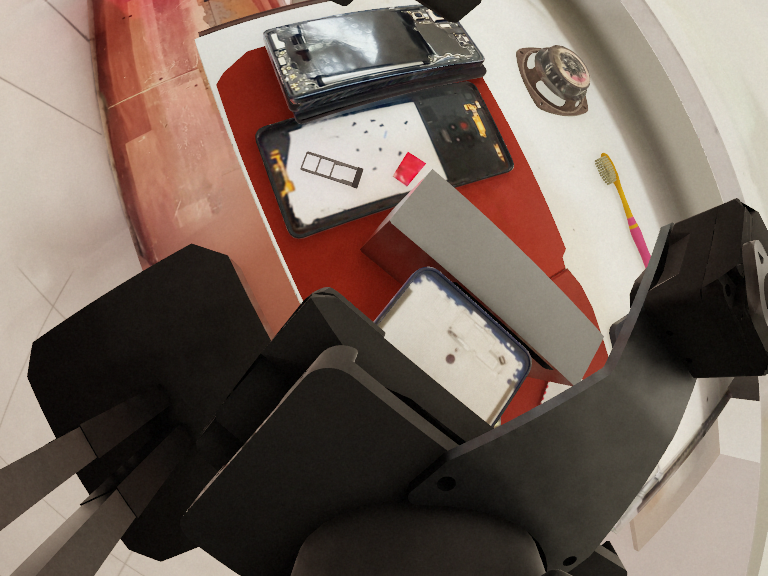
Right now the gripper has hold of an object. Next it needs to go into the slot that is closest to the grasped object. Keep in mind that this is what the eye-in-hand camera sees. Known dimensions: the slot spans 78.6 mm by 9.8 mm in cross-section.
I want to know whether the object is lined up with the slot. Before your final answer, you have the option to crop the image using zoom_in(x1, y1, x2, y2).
zoom_in(350, 170, 590, 410)
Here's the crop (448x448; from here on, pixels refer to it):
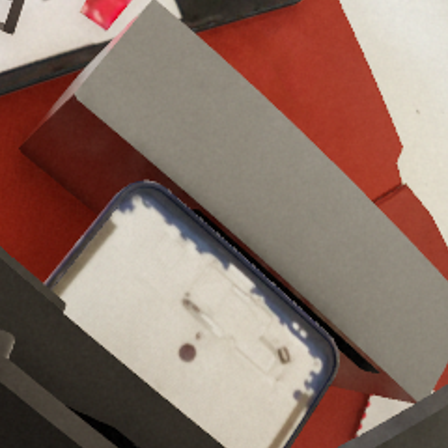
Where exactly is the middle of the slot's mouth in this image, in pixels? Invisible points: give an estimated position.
(288,297)
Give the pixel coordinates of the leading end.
(246,265)
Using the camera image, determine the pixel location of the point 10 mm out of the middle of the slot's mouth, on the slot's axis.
(270,325)
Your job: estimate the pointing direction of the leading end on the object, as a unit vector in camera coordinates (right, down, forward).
[0.61, -0.74, 0.27]
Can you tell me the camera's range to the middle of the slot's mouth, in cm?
20.9 cm
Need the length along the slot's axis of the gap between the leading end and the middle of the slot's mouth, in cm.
0.47 cm
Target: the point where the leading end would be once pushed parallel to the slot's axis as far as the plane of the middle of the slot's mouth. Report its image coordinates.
(256,251)
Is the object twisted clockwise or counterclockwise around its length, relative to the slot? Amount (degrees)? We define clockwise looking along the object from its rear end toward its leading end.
Counterclockwise, 4°
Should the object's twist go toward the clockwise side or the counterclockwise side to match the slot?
clockwise
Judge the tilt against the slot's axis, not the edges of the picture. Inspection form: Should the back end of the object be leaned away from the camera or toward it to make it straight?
The back end should be leaned 4° away from the camera.
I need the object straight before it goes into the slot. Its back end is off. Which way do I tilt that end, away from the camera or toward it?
Away from the camera.
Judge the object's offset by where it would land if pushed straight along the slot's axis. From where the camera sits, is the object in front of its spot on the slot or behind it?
in front
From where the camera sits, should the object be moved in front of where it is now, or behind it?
behind
